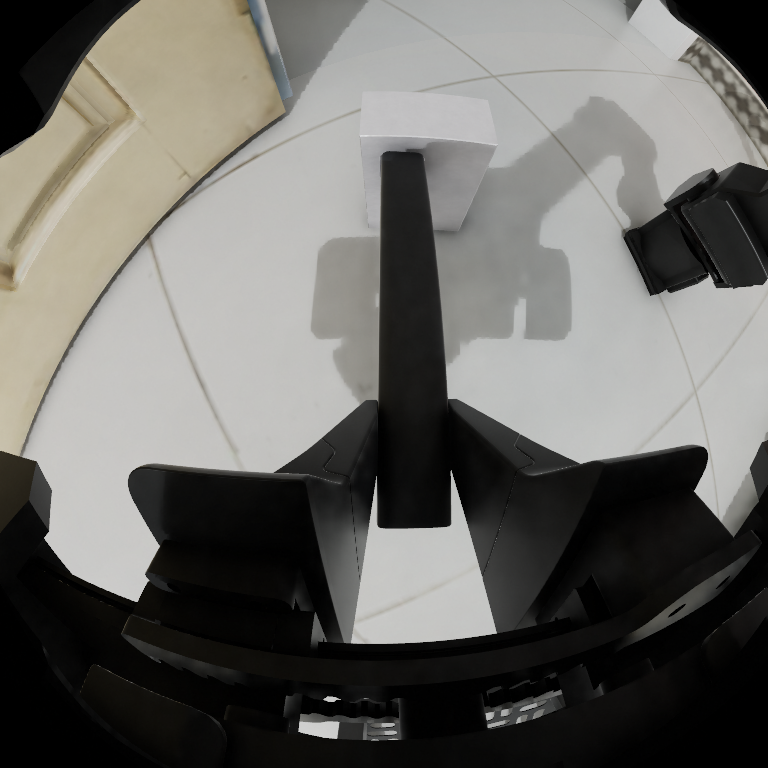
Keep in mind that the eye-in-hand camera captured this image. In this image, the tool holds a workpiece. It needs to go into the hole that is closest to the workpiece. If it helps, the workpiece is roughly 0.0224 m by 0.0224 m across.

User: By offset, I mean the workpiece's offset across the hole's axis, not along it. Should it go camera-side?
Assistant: No.
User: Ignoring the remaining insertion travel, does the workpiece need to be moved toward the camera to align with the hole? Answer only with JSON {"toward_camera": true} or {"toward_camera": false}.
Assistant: {"toward_camera": false}
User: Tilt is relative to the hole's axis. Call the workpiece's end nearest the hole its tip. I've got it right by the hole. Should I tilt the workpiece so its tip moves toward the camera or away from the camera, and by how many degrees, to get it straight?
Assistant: Tip toward the camera, 17.0°
